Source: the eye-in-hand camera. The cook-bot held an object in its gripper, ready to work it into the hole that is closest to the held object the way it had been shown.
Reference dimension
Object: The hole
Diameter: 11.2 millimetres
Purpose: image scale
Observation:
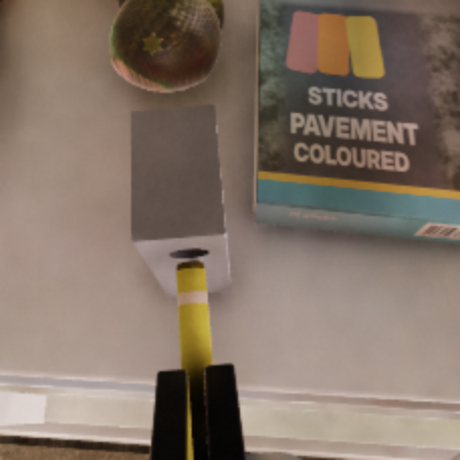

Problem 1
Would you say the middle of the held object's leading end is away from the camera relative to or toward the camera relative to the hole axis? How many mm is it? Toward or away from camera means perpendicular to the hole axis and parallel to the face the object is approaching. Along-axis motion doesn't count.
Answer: Can't tell exactly from this view: probably between 10.0 mm toward and 1.0 mm away. I'd look again from closer, or from another side.
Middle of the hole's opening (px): (189, 253)
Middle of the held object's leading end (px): (190, 263)
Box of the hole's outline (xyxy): [168, 248, 209, 258]
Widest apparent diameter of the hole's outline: 41 px
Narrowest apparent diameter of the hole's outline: 9 px
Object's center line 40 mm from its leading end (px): (202, 441)
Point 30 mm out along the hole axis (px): (195, 378)
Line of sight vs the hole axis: 77°
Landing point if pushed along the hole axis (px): (189, 251)
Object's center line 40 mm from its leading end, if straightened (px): (199, 441)
